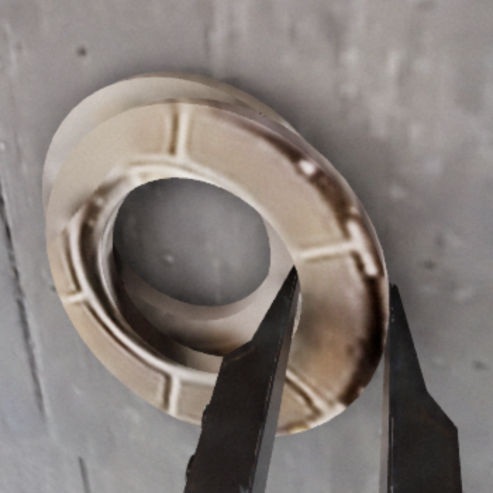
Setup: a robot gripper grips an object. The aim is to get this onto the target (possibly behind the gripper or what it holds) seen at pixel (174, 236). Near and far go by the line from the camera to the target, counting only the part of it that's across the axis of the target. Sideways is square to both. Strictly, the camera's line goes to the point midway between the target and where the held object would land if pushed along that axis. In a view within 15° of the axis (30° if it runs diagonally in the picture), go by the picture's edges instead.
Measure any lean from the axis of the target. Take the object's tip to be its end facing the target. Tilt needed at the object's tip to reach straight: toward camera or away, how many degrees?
Toward, 3.3°

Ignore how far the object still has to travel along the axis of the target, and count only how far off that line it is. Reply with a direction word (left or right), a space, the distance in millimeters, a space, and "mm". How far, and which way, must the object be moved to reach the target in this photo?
left 11.6 mm

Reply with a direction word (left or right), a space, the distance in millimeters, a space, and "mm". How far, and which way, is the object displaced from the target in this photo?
right 11.6 mm

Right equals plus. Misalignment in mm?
11.6 mm
